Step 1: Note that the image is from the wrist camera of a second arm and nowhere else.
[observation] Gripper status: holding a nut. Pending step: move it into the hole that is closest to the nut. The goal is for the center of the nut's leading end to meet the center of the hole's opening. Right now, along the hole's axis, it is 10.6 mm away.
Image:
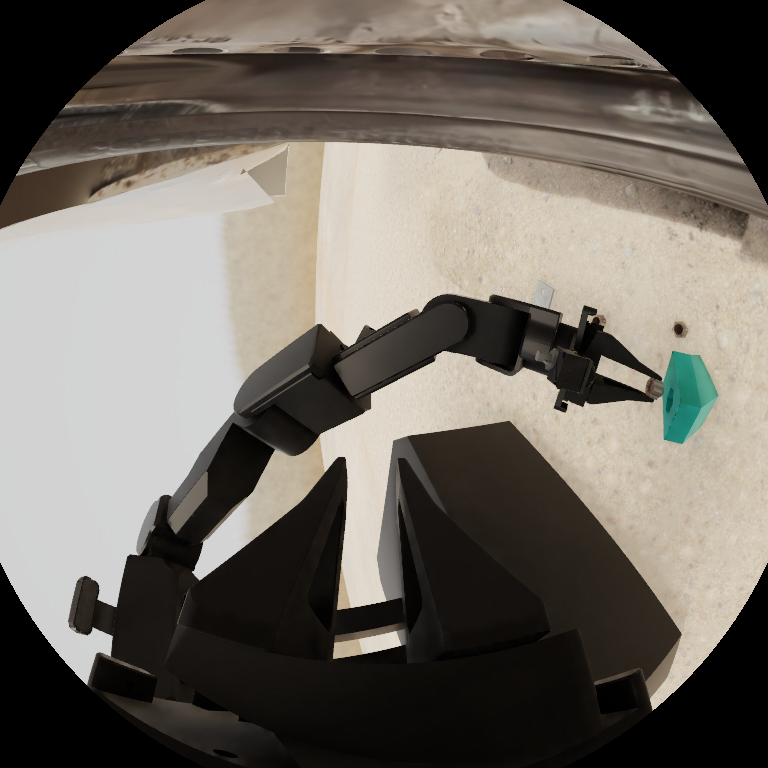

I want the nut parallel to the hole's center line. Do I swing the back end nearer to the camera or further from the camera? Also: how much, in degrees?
Further, 19 degrees
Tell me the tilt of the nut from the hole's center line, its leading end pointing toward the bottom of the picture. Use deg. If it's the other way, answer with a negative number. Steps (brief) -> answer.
Leading end at (660, 390)
10 mm back along its center line: (653, 387)
If it were straight, that would be at (652, 388)
The difference has a component of 1.1 px toward the top of the picture
At about 1.02 px/mm, that's 1.1 / 1.02 = 1.1 mm
Its back end leans asin(1.1 / 10) = 6° that way, so its leading end points toward the bottom of the picture
Answer: 6
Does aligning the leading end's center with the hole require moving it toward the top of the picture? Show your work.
Leading end at (660, 390), hole at (669, 400)
Gap along the axis ≈ 10.6 mm
Pushed straight in, it lands at (669, 392)
Its miss has a component of 7.8 px toward the top of the picture
Scale that way ≈ 1.03 px/mm
Offset = 7.8 / 1.03 = 7.6 mm
Answer: No
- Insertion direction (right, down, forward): [0.75, 0.18, -0.64]
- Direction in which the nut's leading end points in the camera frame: [0.90, 0.28, -0.34]
